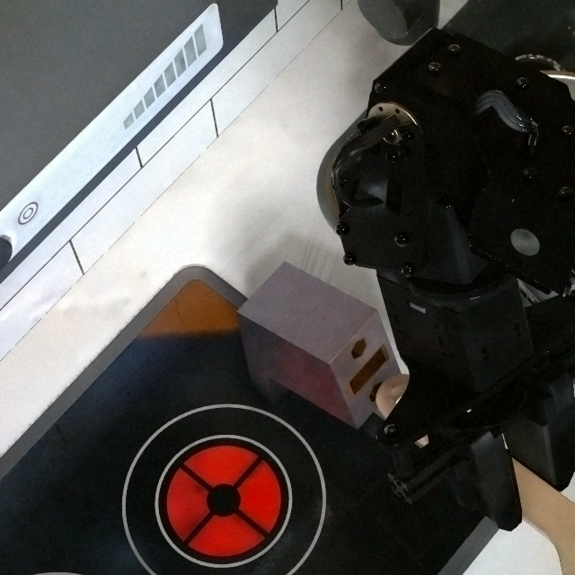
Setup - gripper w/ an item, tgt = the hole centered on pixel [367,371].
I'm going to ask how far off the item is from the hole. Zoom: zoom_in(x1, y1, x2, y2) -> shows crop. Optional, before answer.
zoom_in(320, 300, 440, 420)
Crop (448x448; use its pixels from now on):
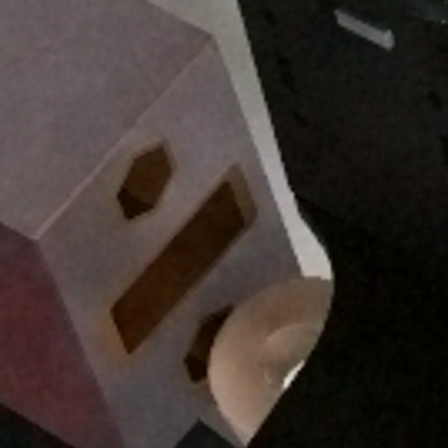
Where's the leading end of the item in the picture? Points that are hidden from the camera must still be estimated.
(243, 326)
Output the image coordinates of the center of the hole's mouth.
(178, 267)
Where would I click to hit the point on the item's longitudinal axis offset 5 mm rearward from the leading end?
(274, 350)
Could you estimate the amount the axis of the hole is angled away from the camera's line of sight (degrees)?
58
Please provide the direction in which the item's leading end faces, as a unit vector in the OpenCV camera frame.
[-0.63, -0.47, 0.62]
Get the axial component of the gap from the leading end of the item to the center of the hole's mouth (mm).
6
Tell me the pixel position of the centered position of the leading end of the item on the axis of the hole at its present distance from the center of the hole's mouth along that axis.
(221, 291)
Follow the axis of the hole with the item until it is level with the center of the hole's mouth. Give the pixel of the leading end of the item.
(200, 301)
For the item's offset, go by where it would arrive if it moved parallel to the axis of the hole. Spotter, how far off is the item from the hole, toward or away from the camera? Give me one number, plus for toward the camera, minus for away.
-8 mm
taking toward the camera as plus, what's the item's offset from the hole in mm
-8 mm
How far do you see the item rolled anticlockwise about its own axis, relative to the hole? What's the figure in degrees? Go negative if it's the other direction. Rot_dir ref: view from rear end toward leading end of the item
8
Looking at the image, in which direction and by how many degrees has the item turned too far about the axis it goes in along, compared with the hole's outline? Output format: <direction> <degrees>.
counterclockwise 8
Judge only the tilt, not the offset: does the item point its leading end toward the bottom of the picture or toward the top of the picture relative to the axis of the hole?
up
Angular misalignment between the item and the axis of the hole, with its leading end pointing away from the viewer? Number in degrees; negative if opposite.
2
